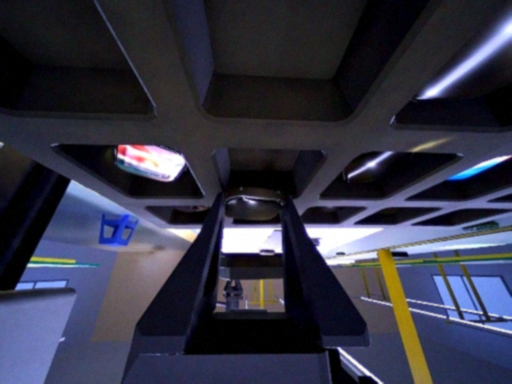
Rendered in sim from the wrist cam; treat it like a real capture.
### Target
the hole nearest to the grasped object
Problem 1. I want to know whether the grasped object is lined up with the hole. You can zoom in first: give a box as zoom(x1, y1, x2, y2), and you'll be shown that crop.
zoom(140, 40, 390, 290)
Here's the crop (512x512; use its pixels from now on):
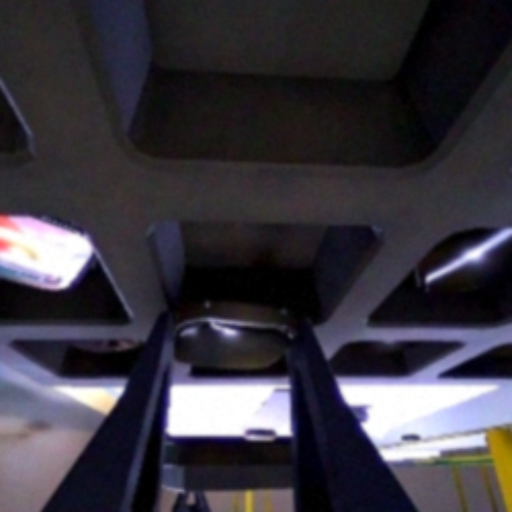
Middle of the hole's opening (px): (257, 288)
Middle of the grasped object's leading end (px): (230, 321)
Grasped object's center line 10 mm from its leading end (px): (229, 346)
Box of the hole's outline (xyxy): [143, 220, 395, 327]
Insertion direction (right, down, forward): [-0.01, -0.91, 0.42]
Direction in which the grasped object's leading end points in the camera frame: [0.02, -0.91, 0.41]
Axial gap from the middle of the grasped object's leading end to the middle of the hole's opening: 2.8 mm
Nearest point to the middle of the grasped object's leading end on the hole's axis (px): (257, 296)
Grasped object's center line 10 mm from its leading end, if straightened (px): (230, 346)
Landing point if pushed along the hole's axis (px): (230, 314)
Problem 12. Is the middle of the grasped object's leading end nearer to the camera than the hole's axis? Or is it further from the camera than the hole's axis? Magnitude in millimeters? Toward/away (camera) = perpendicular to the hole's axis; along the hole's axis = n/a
Further, 20.1 mm
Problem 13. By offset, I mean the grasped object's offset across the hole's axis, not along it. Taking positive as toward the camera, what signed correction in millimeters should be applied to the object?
+20.1 mm
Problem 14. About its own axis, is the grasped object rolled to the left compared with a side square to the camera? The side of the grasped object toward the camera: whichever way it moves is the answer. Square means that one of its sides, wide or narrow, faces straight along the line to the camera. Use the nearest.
No
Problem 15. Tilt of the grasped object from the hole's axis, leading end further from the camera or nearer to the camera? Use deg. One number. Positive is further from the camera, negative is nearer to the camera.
-1
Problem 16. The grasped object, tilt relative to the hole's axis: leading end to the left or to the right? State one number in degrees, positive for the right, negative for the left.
2
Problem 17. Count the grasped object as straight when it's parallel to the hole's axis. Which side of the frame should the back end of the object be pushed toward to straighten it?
Right
